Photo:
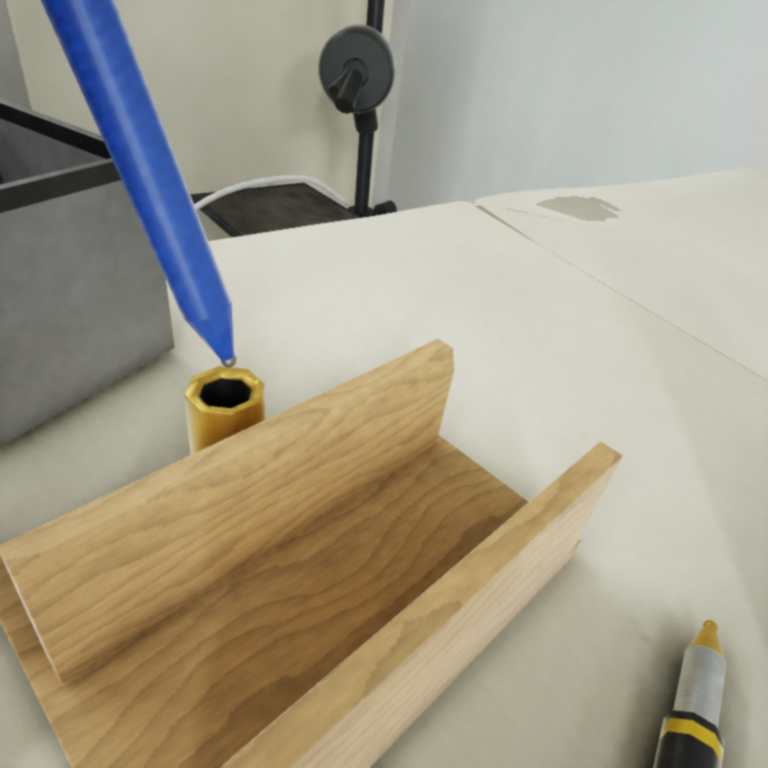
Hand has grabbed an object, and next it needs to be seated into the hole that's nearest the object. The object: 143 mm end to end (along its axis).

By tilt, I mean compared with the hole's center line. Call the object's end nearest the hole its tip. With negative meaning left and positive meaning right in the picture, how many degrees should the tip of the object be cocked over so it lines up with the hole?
-17°

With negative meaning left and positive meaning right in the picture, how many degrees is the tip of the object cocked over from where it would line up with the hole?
17°

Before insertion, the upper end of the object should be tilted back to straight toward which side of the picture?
Right

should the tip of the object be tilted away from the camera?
yes

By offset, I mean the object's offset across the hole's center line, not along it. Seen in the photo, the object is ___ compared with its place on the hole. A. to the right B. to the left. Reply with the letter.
A

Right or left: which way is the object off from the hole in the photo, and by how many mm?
Right, 1.6 mm

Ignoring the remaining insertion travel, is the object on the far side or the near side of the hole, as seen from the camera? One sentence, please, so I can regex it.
It is on the far side.
